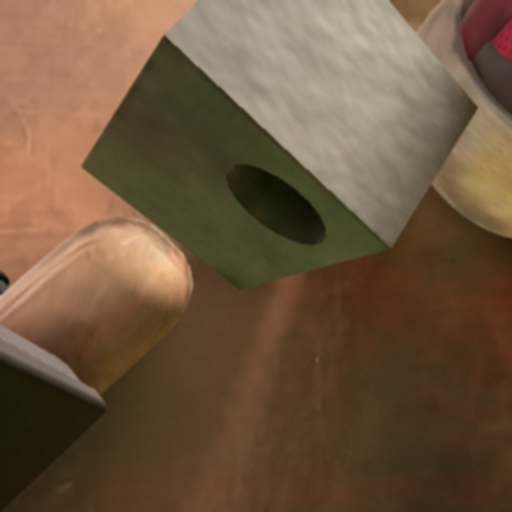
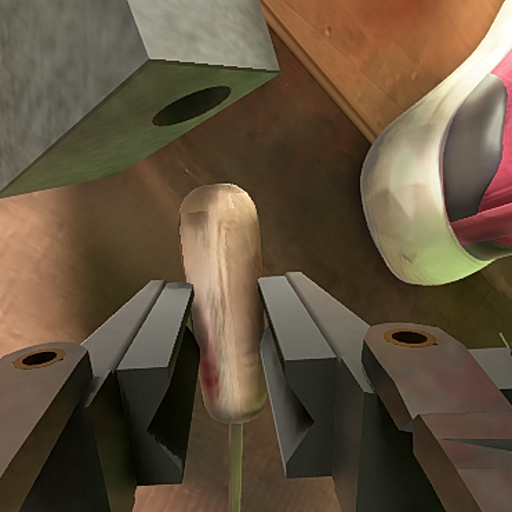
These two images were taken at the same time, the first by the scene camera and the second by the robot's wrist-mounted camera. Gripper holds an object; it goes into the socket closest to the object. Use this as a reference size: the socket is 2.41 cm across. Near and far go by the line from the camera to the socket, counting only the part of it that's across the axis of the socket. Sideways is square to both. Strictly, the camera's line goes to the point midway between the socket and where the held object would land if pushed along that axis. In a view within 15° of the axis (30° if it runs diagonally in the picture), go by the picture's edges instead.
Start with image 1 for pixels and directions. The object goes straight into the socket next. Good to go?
No. Tilt the object's tail end 9.1 degrees right and 12.5 degrees toward the camera, pivoting on its leading end. Shift the object 12 mm right and 10 mm away from the camera. Then guide it straight in.

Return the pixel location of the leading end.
[168, 241]

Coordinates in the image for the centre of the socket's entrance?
[276, 207]

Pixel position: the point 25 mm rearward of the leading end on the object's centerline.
[56, 343]

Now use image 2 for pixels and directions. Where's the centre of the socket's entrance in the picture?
[191, 107]

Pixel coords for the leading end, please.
[214, 184]

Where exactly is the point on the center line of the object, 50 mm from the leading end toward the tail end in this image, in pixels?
[231, 358]

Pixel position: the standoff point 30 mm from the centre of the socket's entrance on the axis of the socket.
[228, 210]

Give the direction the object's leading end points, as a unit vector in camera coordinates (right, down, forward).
[-0.09, -0.94, -0.33]

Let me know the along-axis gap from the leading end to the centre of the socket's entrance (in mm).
23 mm

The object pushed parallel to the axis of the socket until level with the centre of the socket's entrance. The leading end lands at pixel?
[181, 93]

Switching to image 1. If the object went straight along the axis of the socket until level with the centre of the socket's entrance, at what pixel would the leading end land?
[240, 152]

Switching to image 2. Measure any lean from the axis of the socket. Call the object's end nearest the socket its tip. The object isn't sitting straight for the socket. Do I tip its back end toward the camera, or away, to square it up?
Toward

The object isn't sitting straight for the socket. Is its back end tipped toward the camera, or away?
Away
